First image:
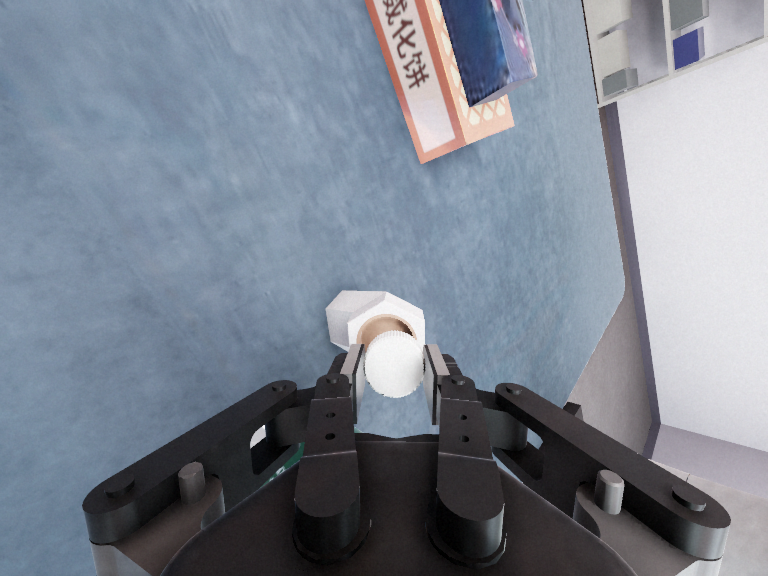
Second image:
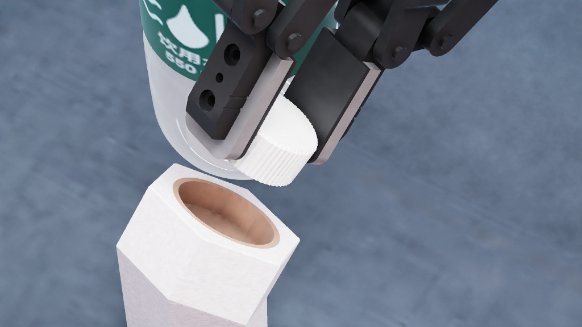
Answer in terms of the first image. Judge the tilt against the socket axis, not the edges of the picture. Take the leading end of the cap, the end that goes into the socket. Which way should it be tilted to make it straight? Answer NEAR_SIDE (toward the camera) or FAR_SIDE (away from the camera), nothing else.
NEAR_SIDE
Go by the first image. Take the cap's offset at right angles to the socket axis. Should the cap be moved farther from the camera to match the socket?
Yes
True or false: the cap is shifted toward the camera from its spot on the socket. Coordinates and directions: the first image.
True
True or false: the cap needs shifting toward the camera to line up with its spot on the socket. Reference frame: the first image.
False
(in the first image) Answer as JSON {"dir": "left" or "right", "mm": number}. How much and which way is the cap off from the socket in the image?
{"dir": "right", "mm": 5.4}
